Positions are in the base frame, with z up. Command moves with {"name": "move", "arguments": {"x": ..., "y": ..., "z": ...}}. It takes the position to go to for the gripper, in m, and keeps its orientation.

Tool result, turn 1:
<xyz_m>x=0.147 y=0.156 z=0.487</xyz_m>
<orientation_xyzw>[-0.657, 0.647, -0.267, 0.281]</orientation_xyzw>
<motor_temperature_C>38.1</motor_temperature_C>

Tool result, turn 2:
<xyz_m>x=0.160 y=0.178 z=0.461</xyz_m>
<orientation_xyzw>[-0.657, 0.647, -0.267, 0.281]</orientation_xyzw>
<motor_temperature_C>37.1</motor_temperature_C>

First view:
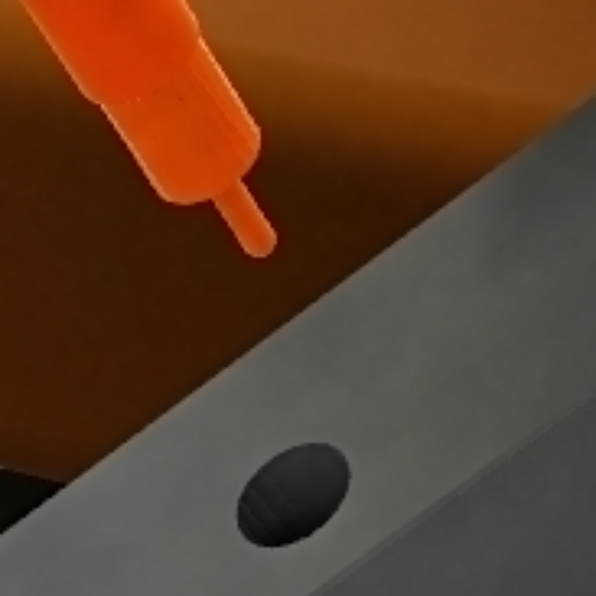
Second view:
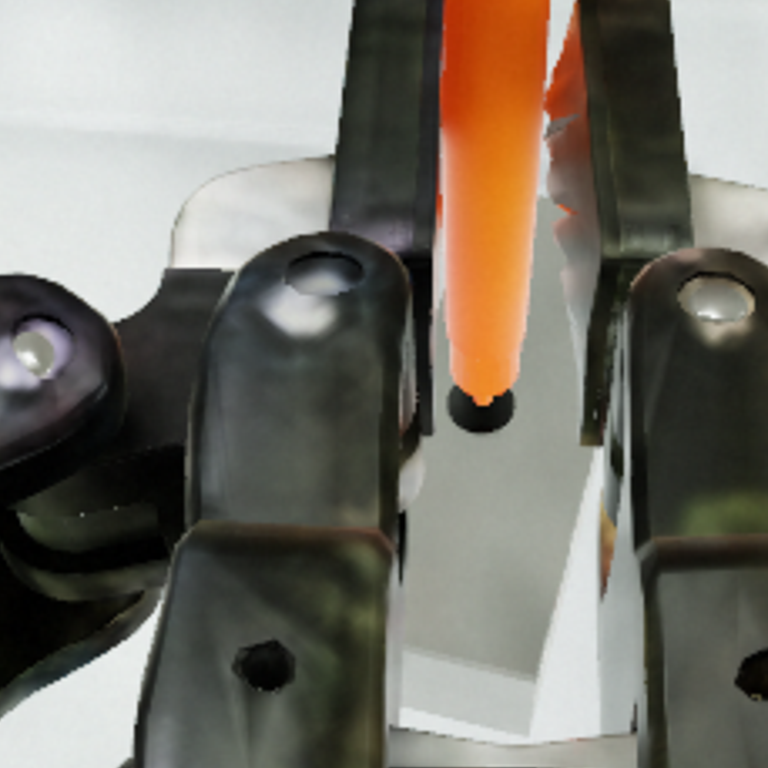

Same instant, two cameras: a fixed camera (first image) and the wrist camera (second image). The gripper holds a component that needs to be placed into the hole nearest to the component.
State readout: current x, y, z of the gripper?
x=0.160 y=0.178 z=0.461
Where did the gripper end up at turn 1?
x=0.147 y=0.156 z=0.487
